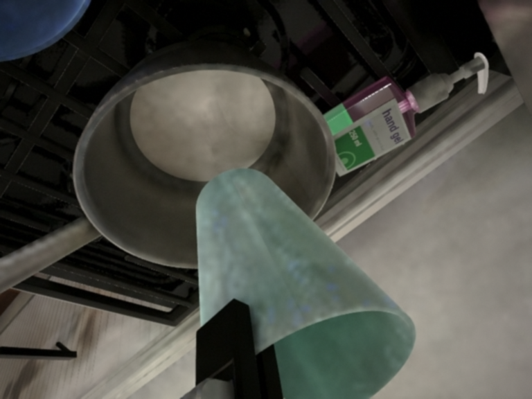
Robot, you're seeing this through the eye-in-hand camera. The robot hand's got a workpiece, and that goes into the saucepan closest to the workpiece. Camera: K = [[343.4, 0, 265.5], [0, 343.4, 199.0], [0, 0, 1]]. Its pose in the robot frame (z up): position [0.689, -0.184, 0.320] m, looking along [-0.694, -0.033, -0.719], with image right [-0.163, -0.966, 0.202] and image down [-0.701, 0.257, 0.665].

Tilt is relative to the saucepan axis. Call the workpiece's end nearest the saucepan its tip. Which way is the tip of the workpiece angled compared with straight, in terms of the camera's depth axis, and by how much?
Away from the camera, 6°

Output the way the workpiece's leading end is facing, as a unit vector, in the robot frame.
[-0.10, 0.14, -0.99]

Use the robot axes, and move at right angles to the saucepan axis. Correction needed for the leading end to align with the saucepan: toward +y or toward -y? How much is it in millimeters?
+y, 15 mm

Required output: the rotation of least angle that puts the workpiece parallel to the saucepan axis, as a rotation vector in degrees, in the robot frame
[-8, -6, 0]

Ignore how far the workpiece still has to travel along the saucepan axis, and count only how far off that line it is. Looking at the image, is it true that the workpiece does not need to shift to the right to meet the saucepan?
Yes

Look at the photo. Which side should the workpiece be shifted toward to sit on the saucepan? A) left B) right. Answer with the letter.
A

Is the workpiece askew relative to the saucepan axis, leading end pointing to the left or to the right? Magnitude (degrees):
Left, 7°

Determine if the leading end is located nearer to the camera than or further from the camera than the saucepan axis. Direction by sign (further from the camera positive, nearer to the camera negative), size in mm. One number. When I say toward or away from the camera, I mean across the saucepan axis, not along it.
-13

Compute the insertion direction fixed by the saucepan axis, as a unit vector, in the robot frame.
[0.00, 0.00, -1.00]
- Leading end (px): (236,202)
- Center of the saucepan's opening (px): (215,190)
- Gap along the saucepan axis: 30 mm
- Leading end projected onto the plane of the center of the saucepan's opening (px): (230,174)
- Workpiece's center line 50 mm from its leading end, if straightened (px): (248,261)
